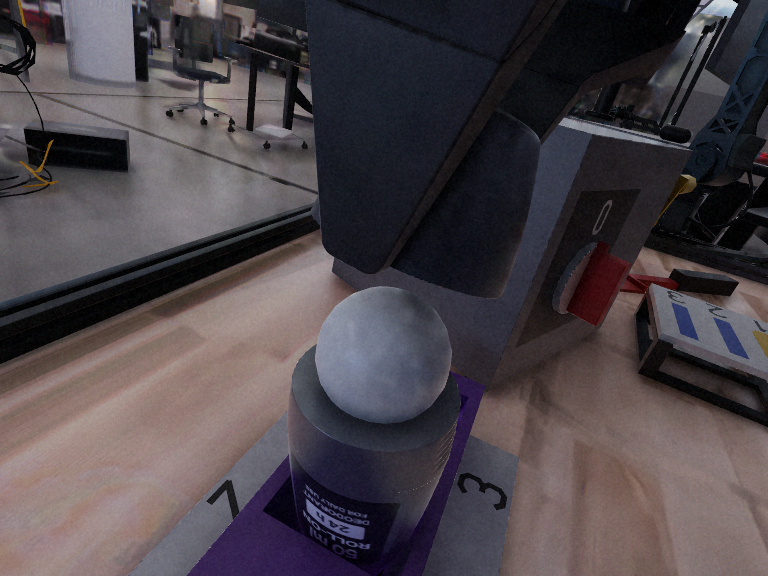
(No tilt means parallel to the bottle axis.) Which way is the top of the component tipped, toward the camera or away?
away

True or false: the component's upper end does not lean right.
false
